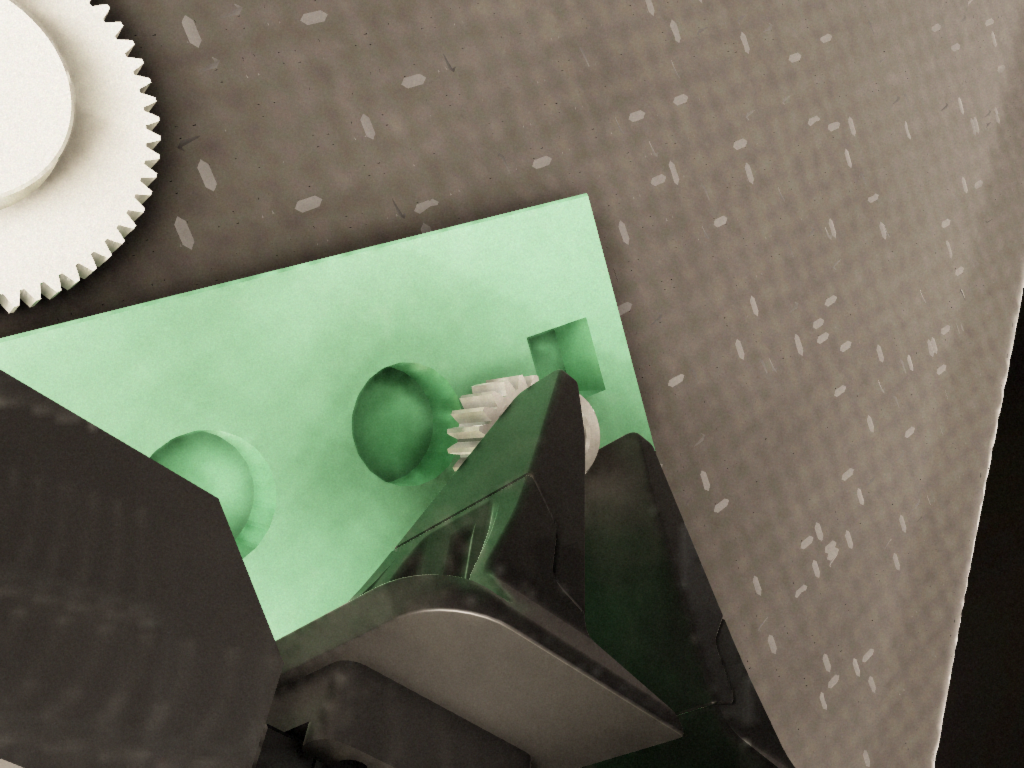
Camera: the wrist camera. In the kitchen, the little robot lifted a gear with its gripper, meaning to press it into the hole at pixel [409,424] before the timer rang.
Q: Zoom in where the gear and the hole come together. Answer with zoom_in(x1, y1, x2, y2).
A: zoom_in(290, 270, 660, 640)
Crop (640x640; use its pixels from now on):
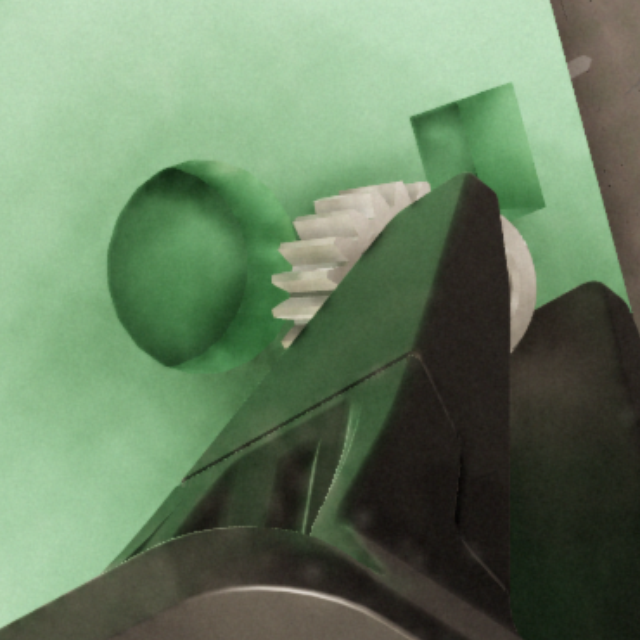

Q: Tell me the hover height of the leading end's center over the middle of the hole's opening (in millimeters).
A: 9 mm

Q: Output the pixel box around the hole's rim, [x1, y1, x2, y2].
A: [107, 160, 298, 373]

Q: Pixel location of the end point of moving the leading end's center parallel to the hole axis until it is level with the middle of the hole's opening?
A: x=316, y=292

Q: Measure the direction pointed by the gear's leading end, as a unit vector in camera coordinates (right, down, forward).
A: [-0.59, 0.09, 0.80]

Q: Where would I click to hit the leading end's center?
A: x=359, y=293

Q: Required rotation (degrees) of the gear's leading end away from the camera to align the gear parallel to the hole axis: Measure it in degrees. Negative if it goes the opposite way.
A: 3.1

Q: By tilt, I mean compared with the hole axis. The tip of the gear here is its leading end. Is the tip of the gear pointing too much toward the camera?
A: Yes

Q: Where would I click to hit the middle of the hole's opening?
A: x=206, y=266

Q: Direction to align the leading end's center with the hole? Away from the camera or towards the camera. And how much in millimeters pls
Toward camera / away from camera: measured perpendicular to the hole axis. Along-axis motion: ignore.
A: towards, 14 mm

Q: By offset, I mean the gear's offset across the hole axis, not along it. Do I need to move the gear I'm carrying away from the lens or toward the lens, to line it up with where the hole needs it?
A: I need to move it toward the lens.

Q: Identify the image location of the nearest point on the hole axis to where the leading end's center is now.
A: x=246, y=266

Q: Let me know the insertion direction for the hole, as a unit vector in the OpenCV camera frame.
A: [-0.55, 0.04, 0.83]

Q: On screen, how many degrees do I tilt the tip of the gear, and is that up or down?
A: 2.9°, up

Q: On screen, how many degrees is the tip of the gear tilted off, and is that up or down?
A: 2.9°, down
